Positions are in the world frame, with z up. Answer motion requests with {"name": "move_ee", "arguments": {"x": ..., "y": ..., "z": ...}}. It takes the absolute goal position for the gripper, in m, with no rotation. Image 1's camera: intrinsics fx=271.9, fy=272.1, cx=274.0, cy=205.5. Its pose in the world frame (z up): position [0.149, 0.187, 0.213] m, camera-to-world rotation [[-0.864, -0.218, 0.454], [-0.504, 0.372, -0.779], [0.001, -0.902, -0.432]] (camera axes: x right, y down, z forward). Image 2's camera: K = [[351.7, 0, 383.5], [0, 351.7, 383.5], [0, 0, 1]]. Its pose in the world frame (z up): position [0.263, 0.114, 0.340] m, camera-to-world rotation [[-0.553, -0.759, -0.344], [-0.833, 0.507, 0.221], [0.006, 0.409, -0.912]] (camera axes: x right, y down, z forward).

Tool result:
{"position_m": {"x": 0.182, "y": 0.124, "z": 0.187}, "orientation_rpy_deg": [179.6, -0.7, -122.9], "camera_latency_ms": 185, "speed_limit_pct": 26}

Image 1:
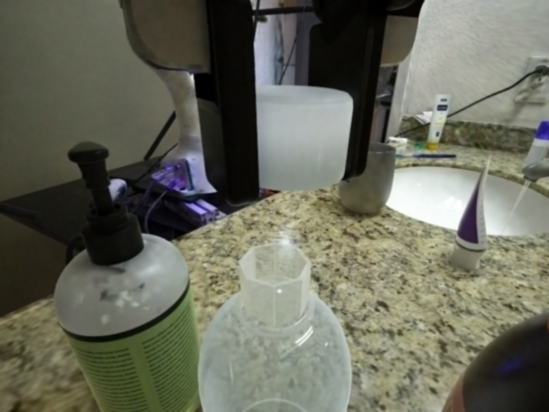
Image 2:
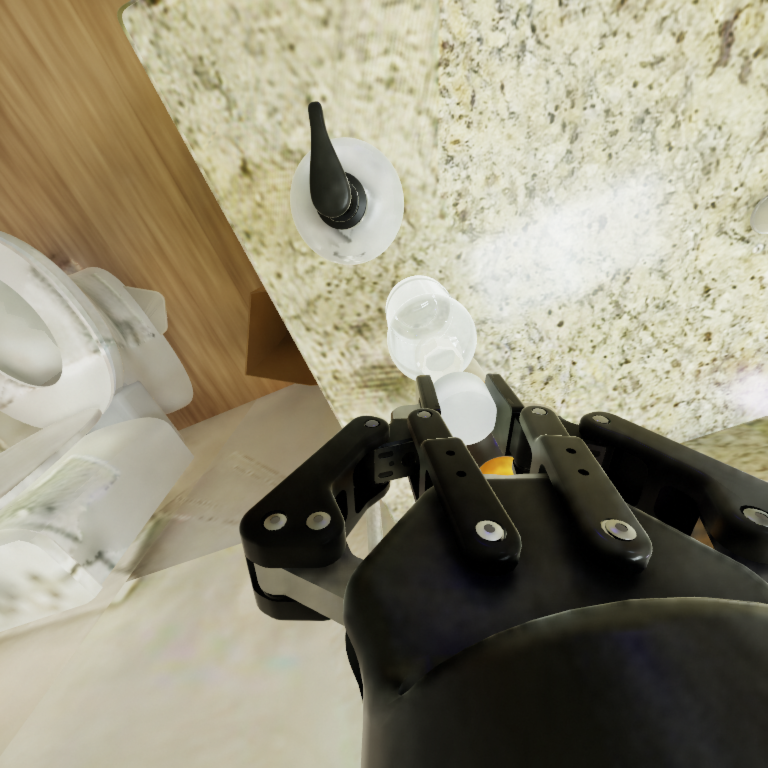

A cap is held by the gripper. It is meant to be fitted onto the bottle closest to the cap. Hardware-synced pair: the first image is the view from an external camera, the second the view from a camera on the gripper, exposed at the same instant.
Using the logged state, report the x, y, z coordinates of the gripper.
{"x": 0.182, "y": 0.124, "z": 0.187}
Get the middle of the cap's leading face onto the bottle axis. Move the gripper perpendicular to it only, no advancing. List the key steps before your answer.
Now at {"x": 0.182, "y": 0.124, "z": 0.187}
Move by {"x": 0.004, "y": -0.001, "z": 0.000}
x: 0.182 + 0.004 = 0.186
y: 0.124 - 0.001 = 0.123
z: 0.187 + 0.000 = 0.187
So: {"name": "move_ee", "arguments": {"x": 0.186, "y": 0.123, "z": 0.187}}
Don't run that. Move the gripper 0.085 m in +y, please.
{"name": "move_ee", "arguments": {"x": 0.182, "y": 0.209, "z": 0.187}}
